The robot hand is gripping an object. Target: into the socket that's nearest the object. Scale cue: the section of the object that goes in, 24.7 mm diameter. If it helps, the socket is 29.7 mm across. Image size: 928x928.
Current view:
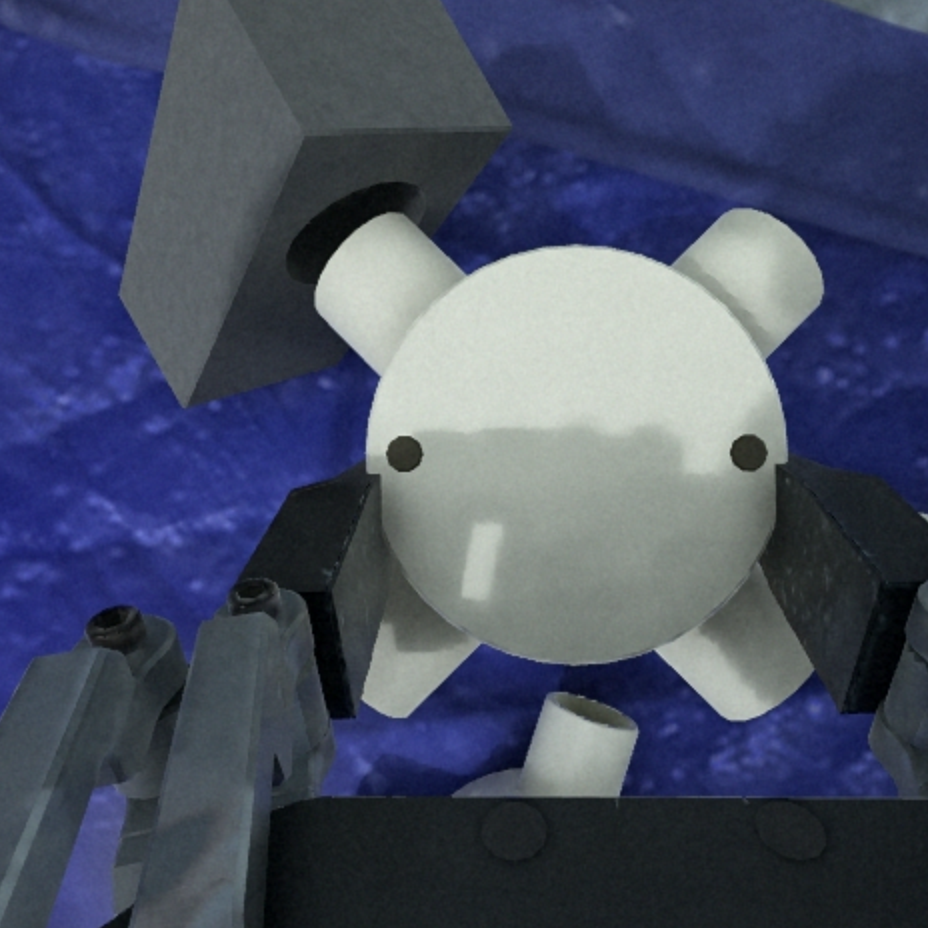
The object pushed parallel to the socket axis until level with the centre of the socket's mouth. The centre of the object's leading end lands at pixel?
(349,242)

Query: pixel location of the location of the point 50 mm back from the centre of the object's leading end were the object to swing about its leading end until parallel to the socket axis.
(491,492)

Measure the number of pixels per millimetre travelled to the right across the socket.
5.2

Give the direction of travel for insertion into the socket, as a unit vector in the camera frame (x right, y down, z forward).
[-0.49, -0.87, 0.01]

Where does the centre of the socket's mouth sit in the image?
(357,236)

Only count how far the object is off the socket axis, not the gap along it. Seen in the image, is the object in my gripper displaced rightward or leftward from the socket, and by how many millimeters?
Leftward, 2.0 mm

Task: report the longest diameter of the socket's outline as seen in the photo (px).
156 px

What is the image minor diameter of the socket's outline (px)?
74 px

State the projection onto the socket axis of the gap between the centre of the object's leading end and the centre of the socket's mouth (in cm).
0.49 cm

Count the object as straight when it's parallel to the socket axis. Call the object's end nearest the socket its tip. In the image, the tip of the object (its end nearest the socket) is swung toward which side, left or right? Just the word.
left

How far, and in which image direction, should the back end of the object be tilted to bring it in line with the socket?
15° to the left

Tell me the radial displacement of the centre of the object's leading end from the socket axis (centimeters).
0.20 cm
